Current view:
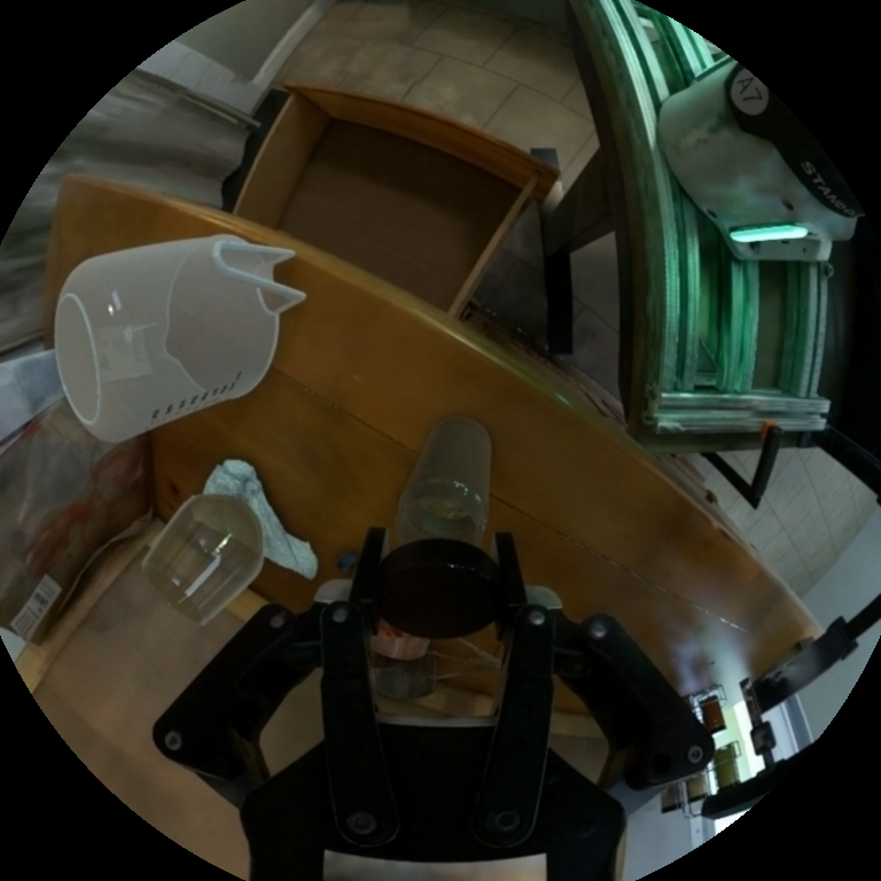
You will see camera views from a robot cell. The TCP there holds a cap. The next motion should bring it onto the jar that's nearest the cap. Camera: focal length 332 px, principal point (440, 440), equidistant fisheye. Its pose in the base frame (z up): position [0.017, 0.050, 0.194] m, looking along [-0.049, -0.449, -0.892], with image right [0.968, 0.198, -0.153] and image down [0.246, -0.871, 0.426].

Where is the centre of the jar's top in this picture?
(438, 532)
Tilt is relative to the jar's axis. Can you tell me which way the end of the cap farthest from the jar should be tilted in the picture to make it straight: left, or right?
Left
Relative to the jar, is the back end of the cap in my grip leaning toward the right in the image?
Yes
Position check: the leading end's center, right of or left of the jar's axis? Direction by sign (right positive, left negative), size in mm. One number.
4.5
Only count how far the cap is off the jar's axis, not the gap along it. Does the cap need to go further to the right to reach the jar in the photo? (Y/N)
N
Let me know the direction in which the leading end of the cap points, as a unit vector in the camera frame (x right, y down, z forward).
[0.01, -0.43, 0.90]
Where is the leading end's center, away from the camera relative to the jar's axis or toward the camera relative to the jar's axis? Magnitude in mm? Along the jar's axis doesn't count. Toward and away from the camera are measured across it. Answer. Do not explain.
2.7 mm toward
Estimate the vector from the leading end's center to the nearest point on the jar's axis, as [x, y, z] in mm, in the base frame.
[-4.4, -2.9, 0.0]
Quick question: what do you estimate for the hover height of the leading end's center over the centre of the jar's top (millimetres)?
29.2
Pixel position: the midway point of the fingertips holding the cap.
(439, 545)
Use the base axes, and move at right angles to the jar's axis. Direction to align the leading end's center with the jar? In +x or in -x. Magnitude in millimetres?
4.4 mm -x
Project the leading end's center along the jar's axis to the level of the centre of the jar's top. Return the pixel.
(449, 530)
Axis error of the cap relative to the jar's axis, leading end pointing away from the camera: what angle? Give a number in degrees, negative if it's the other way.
1
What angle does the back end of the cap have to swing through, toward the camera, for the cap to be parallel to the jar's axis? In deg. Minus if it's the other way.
-1
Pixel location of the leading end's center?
(438, 581)
